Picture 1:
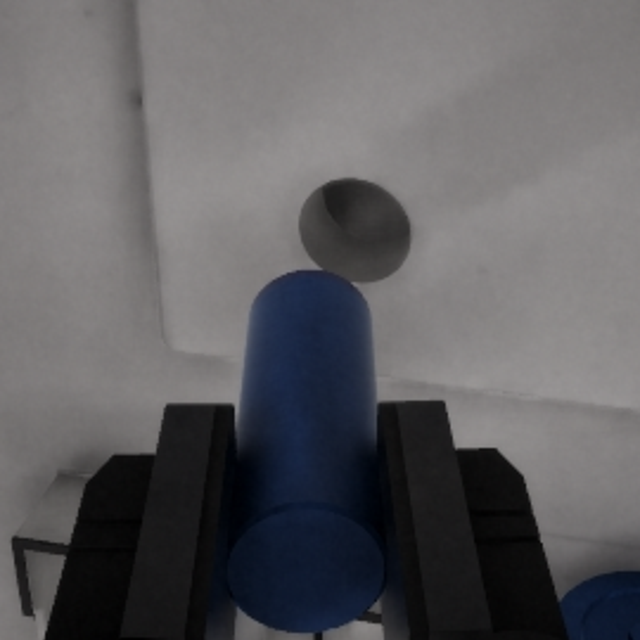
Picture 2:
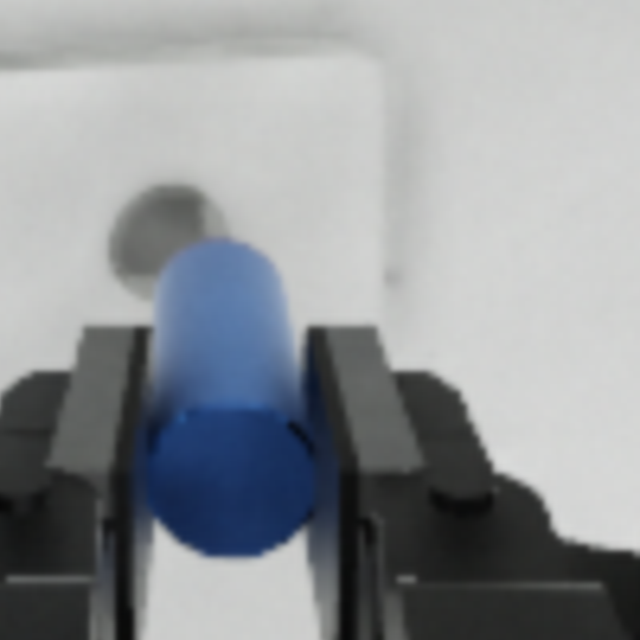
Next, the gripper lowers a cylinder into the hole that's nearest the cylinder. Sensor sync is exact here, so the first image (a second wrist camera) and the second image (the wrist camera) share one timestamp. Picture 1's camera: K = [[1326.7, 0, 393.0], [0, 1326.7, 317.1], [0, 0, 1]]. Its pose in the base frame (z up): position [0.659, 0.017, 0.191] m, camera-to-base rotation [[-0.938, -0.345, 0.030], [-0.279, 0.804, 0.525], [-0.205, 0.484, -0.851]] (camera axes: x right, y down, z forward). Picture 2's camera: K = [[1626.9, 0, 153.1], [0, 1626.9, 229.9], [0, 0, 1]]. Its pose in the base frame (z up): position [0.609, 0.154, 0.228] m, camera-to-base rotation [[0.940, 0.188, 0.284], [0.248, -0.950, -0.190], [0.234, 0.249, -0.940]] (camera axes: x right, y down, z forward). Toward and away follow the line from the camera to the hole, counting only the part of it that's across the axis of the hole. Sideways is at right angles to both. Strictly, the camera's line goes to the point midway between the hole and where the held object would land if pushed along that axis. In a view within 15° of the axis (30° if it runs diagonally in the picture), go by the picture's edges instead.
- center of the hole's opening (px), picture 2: [169, 244]
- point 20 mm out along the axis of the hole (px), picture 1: [320, 296]
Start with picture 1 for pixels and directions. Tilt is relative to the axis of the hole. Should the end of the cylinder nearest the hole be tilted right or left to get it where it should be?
right
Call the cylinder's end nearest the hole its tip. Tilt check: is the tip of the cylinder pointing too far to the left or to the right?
left
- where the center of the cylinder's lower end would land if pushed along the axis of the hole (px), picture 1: [357, 233]
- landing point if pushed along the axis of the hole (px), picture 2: [166, 243]
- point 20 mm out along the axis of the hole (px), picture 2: [208, 286]
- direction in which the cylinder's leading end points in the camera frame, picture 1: [-0.06, -0.47, 0.88]
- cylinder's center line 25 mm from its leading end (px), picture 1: [311, 427]
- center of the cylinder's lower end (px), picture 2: [220, 300]
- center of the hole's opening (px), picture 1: [354, 232]
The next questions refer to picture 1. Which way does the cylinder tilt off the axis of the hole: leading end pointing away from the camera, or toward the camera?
away
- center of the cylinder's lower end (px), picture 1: [310, 322]
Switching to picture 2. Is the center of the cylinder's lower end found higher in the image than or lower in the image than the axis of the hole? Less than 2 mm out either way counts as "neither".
neither
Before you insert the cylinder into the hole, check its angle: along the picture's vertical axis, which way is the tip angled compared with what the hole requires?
Up
